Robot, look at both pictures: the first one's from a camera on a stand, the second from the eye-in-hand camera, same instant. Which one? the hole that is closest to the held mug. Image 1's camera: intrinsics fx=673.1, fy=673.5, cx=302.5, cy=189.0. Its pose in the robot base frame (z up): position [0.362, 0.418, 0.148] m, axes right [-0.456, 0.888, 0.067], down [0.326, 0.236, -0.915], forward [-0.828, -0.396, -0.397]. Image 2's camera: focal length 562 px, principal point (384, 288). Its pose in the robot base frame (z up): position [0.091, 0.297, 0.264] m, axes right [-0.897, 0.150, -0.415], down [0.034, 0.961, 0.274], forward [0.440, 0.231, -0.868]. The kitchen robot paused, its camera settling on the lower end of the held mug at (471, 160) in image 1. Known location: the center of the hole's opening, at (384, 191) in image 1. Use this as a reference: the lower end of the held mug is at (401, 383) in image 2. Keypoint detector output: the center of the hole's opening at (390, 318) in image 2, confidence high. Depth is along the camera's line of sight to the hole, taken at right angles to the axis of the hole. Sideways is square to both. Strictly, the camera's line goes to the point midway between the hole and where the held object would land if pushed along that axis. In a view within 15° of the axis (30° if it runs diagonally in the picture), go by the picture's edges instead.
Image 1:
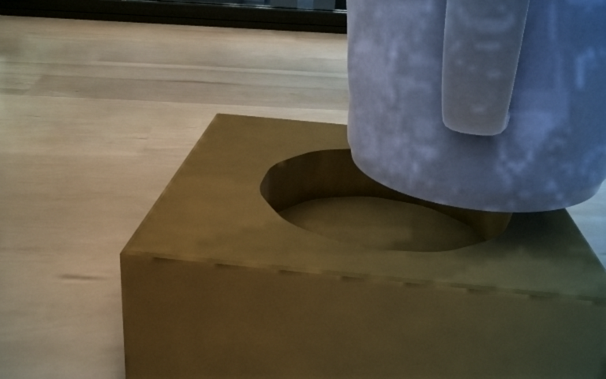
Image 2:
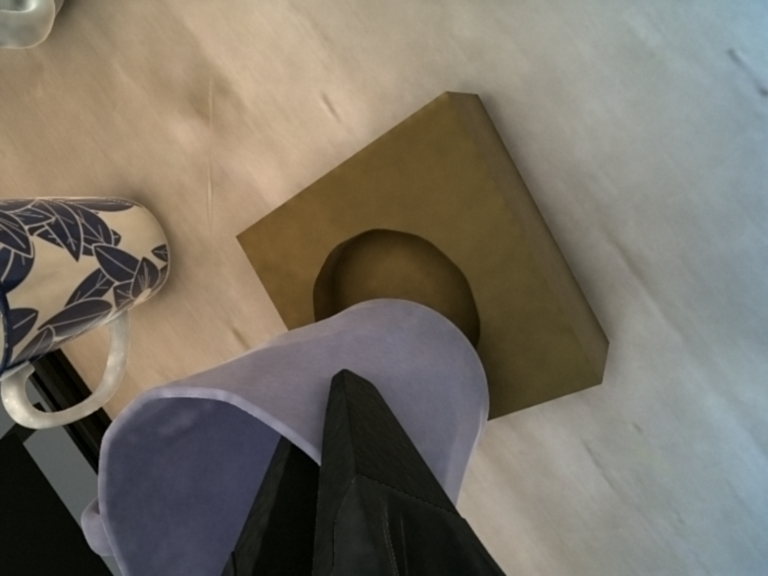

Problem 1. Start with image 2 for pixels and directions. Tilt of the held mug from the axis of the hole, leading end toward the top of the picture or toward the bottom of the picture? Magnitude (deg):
Down, 1°
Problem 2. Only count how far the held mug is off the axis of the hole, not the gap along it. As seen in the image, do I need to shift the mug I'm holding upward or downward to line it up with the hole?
upward
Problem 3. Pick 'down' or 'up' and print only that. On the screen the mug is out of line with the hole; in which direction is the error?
down
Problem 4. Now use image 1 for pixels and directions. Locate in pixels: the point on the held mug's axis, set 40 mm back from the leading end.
(493, 15)
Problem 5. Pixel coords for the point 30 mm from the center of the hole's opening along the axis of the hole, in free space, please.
(397, 91)
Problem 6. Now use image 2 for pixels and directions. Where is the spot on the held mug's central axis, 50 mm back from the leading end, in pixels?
(337, 448)
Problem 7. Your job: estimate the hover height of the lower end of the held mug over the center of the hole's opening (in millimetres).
13 mm
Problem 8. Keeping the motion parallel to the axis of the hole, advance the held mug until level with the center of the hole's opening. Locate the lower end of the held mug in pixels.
(414, 370)
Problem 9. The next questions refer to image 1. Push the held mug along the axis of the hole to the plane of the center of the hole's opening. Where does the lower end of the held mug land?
(464, 202)
